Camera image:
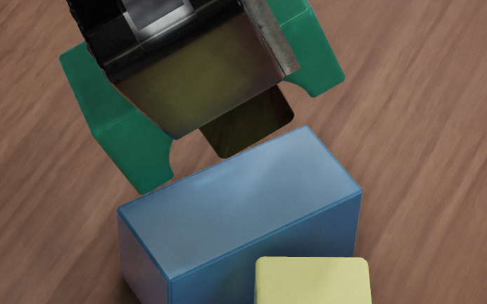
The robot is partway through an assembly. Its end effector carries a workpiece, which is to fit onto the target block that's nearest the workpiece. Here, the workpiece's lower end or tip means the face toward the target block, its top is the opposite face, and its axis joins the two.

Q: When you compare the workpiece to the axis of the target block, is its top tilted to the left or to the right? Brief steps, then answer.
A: Lower end at (224, 100)
10 mm back along its center line: (210, 79)
If it were straight, that would be at (224, 73)
The difference has a component of 14.2 px to the left
At about 4.0 px/mm, that's 14.2 / 4.0 = 3.6 mm
Its top leans asin(3.6 / 10) = 21° that way, so its lower end points to the right
Answer: left
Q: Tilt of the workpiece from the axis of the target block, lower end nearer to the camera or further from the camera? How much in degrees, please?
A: 9° further
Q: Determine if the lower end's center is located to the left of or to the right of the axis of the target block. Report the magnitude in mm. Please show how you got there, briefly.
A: Lower end at (224, 100), target block at (241, 198)
Gap along the axis ≈ 23.6 mm
Pushed straight on, it lands at (222, 161)
Its miss has a component of 19.8 px to the left
Scale that way ≈ 3.76 px/mm
Offset = 19.8 / 3.76 = 5.3 mm
Answer: 5.3 mm left
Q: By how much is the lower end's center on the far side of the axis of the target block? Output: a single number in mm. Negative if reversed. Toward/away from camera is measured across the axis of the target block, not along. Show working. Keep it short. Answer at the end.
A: Lower end at (224, 100), target block at (241, 198)
Gap along the axis ≈ 23.6 mm
Pushed straight on, it lands at (222, 161)
Its miss has a component of 36.5 px further from the camera
Scale that way ≈ 2.85 px/mm
Offset = 36.5 / 2.85 = 12.8 mm
Answer: 12.8
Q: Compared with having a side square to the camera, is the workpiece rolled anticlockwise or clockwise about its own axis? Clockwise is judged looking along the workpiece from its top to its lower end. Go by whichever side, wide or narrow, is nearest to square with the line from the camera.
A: clockwise
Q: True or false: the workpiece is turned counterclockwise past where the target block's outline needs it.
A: False
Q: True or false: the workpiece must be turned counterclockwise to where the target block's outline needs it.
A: True
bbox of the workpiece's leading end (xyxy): [105, 6, 348, 199]
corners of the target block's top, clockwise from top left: (112, 206), (306, 121), (366, 191), (168, 284)
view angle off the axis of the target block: 40°
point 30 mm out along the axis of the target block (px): (244, 121)
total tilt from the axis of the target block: 23°
